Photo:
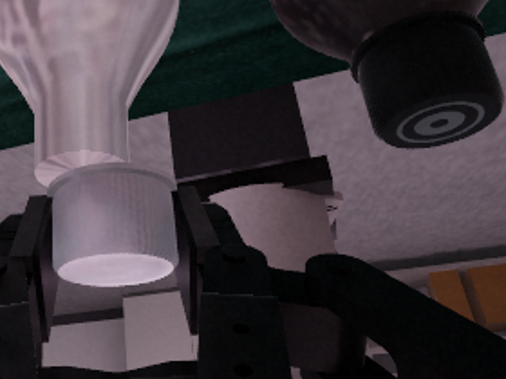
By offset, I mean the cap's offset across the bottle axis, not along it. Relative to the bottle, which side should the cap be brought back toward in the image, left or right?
Left

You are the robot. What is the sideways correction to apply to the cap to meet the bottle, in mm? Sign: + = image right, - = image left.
-8 mm
